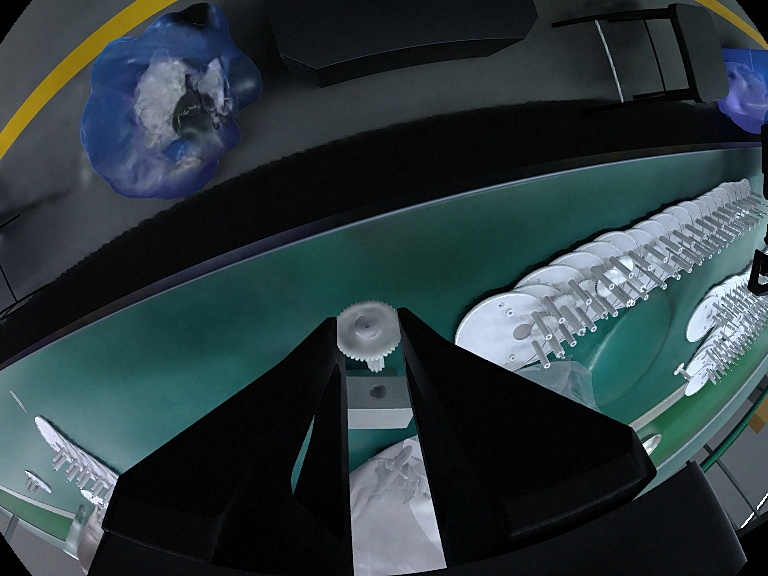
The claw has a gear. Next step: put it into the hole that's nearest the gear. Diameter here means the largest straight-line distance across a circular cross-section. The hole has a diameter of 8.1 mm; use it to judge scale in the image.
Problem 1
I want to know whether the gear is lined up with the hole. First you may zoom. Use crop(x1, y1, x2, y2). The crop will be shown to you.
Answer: crop(300, 320, 470, 490)
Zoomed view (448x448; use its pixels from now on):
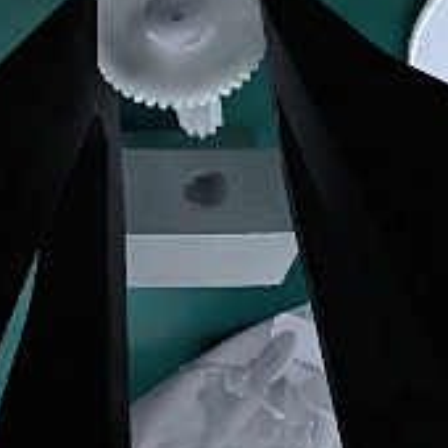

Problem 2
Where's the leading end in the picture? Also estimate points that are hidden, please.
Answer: (201,118)

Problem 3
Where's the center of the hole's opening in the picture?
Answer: (205,188)

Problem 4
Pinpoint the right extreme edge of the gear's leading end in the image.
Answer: (222,121)

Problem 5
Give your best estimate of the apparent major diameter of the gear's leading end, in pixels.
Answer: 43 px

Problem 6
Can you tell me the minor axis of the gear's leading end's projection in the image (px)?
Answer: 38 px

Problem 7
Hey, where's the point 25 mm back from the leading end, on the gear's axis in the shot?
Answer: (179,24)

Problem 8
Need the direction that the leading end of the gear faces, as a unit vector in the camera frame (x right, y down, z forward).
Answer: [0.08, 0.63, 0.77]

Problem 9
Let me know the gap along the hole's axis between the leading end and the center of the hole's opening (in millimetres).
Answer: 34 mm

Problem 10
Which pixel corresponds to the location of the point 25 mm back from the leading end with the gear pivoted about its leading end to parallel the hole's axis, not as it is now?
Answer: (217,14)

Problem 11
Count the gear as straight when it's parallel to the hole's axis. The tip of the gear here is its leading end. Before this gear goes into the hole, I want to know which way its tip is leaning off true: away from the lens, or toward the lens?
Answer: Away from the lens

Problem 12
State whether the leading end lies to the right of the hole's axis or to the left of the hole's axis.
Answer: Left

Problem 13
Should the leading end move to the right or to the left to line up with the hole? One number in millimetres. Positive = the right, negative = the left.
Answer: 2

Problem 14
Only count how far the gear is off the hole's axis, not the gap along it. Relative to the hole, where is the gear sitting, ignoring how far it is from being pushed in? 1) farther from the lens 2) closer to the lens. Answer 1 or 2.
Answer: 2

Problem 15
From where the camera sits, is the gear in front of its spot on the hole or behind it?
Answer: in front
